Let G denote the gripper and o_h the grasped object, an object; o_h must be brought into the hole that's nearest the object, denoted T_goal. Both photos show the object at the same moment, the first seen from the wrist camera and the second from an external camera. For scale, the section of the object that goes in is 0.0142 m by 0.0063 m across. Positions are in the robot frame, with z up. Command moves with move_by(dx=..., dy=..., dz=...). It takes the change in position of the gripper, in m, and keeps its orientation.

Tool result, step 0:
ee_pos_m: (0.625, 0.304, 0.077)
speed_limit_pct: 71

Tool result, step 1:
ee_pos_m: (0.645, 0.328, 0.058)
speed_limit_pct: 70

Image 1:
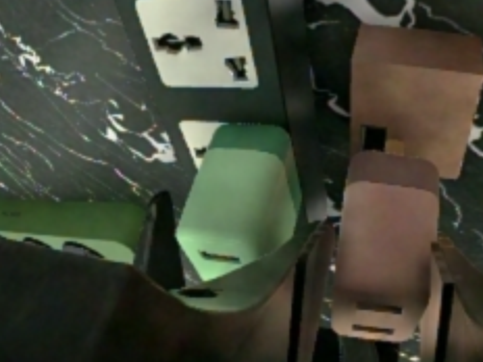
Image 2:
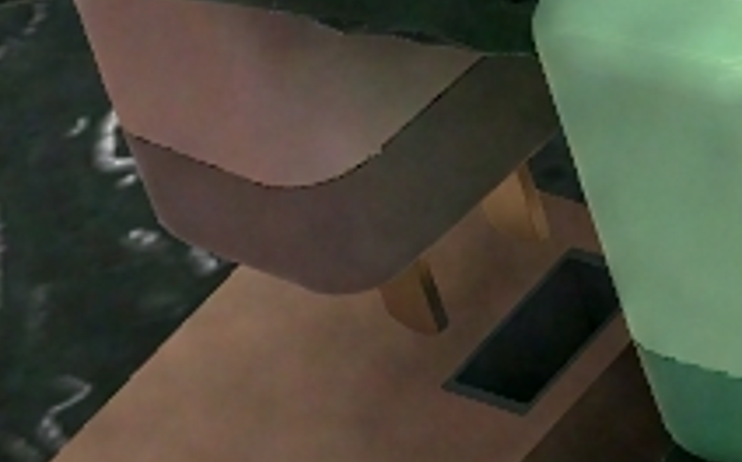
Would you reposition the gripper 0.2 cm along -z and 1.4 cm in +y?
move_by(dx=0.000, dy=0.014, dz=-0.002)
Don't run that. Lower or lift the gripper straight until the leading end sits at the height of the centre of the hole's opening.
move_by(dx=0.000, dy=0.000, dz=-0.003)
